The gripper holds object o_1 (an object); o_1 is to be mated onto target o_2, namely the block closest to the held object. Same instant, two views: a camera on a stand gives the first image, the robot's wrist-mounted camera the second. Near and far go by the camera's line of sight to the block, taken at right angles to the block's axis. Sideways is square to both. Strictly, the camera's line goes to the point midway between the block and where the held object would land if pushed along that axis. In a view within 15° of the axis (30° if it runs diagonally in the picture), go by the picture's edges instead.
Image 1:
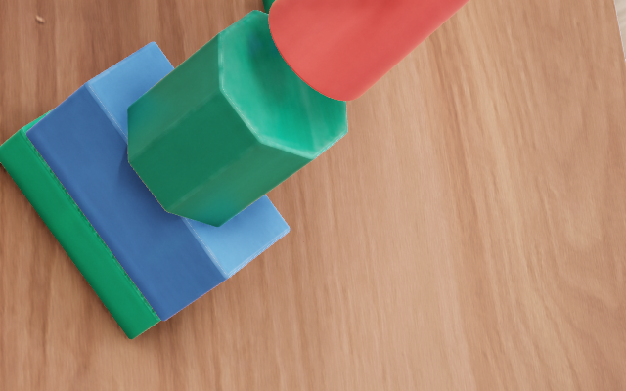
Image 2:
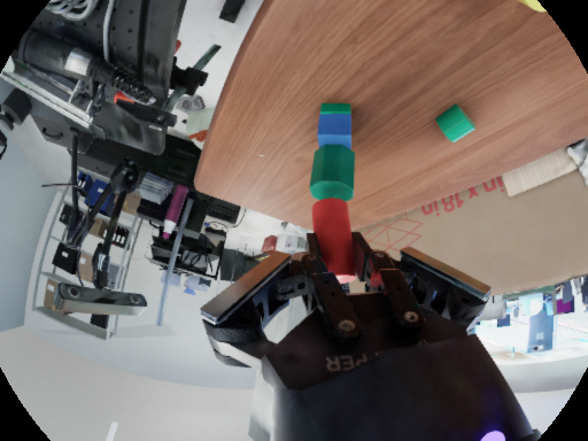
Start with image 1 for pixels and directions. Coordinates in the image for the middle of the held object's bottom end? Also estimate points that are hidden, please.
(316, 49)
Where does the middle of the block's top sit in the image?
(285, 82)
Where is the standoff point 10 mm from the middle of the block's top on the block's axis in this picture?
(310, 62)
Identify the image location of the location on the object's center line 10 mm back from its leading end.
(344, 24)
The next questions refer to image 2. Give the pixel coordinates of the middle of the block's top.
(331, 193)
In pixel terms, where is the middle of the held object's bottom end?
(329, 207)
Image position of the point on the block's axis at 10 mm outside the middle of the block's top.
(330, 203)
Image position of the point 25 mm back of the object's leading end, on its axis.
(332, 235)
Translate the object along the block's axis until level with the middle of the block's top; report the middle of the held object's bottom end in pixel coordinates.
(331, 192)
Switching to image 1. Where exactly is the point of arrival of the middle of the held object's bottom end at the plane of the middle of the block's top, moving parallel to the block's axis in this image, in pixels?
(280, 77)
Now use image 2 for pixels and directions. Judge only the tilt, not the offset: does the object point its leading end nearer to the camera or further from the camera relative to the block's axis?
further
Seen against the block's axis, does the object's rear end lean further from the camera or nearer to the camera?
nearer
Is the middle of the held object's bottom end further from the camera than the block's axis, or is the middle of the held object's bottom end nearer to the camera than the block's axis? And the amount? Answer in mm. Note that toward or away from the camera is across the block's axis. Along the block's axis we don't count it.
1.5 mm nearer
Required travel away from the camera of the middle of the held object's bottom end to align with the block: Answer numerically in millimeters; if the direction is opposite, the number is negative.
1.5
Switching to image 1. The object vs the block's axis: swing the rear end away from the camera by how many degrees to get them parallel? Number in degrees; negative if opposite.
-10
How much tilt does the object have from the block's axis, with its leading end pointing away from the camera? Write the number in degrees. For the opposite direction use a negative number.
-10
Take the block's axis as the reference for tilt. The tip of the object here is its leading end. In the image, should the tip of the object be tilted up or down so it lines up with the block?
up
